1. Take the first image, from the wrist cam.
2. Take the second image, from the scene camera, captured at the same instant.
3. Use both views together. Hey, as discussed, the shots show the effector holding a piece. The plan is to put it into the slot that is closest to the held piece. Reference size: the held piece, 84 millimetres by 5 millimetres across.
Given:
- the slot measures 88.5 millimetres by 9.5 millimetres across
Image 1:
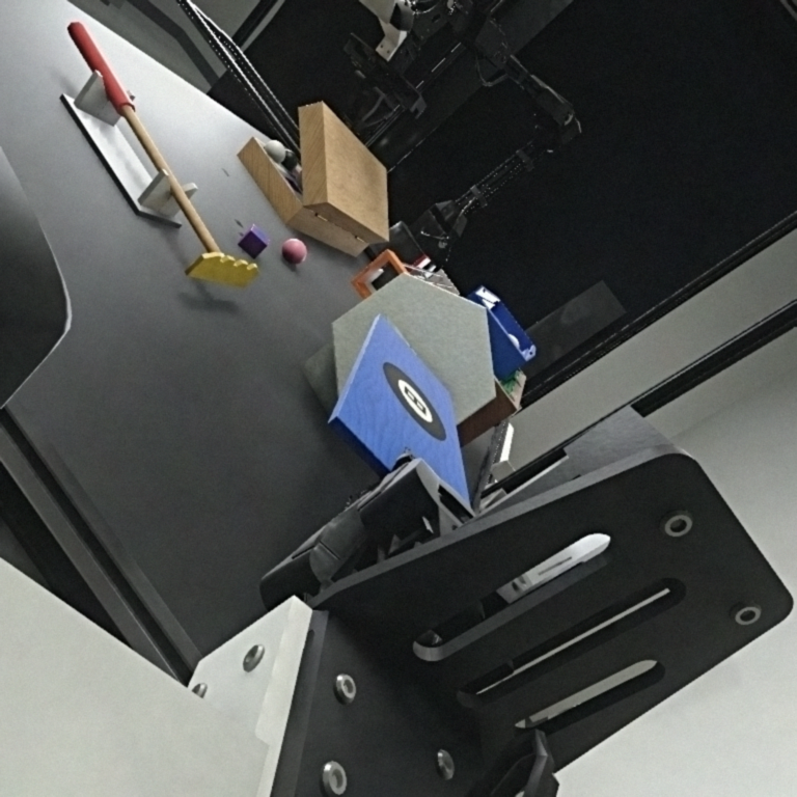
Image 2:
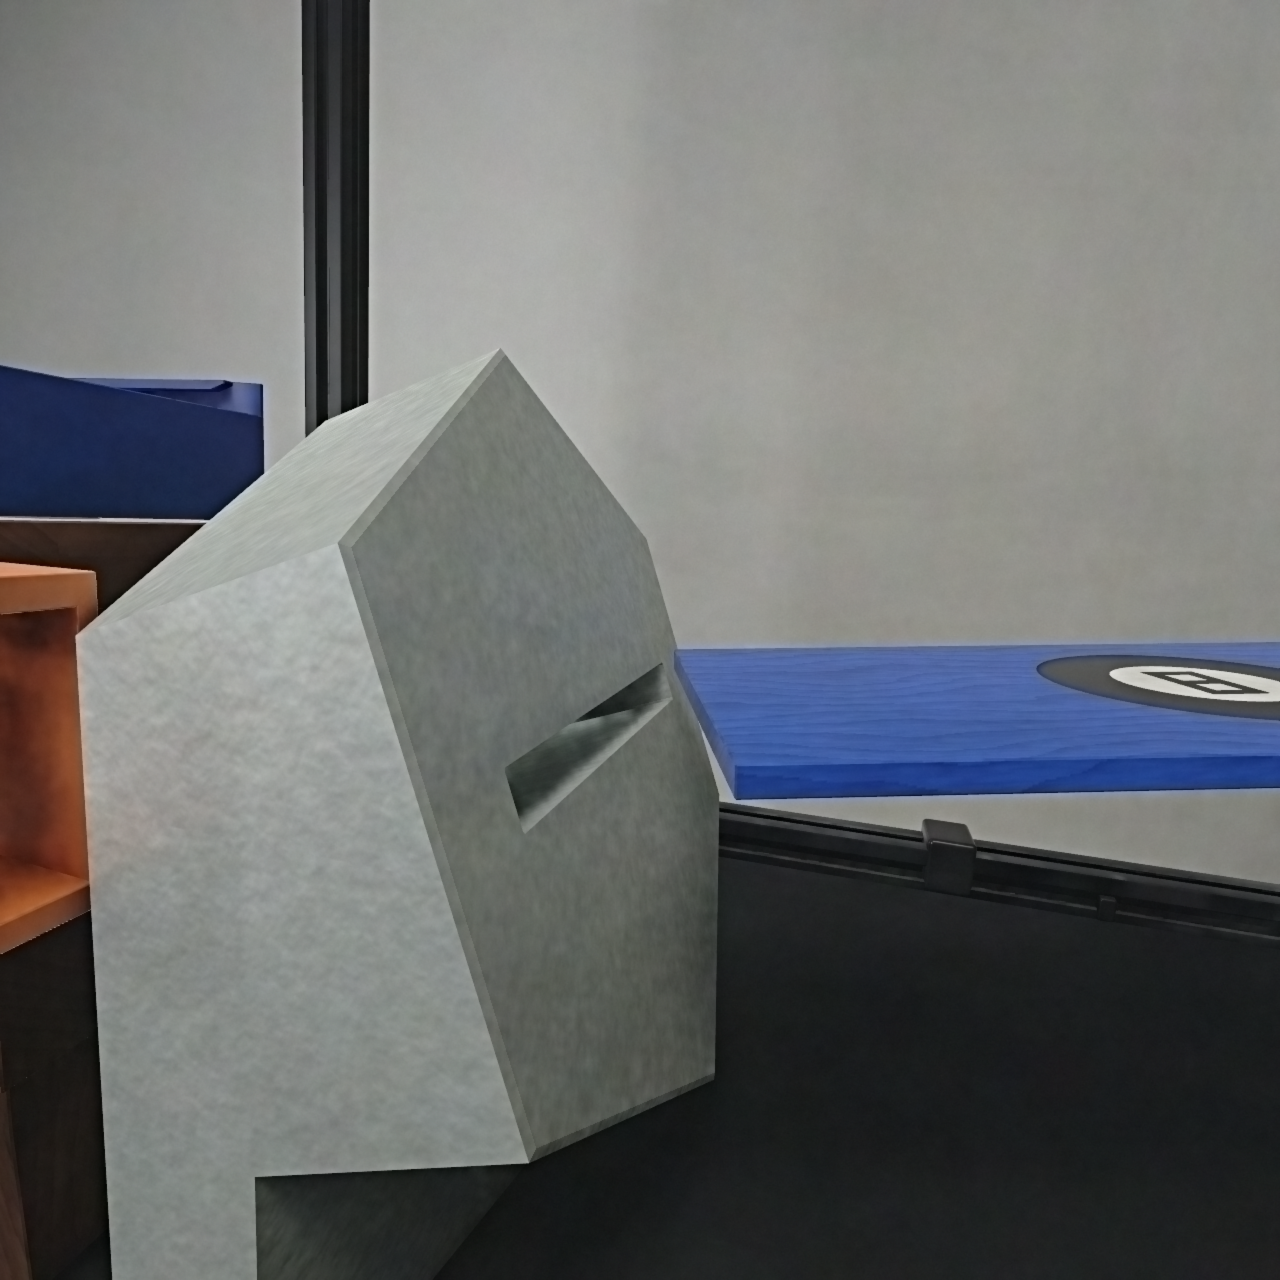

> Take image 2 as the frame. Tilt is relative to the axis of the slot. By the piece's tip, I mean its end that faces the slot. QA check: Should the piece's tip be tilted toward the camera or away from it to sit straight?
The tip should be tilted 21° away from the camera.
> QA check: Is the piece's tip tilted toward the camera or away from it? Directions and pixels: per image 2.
The tip is tilted 21° toward the camera.
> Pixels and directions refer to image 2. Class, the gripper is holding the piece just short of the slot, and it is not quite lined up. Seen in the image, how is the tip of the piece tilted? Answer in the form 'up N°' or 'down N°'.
up 12°
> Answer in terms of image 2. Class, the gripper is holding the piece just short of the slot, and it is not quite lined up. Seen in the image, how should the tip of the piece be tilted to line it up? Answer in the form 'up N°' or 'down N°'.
down 12°
